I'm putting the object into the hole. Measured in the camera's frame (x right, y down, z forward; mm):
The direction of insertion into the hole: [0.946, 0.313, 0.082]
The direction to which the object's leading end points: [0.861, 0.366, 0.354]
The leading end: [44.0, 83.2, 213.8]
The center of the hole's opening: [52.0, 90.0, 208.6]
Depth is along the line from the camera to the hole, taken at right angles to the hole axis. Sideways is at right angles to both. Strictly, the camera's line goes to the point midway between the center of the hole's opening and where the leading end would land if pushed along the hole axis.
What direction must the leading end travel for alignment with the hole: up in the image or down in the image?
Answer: down
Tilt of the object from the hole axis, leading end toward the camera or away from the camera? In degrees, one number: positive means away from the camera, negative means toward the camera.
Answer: 17
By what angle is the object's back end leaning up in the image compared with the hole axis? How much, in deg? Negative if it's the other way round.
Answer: -1
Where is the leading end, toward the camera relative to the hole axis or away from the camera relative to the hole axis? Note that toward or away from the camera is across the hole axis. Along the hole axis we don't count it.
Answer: away
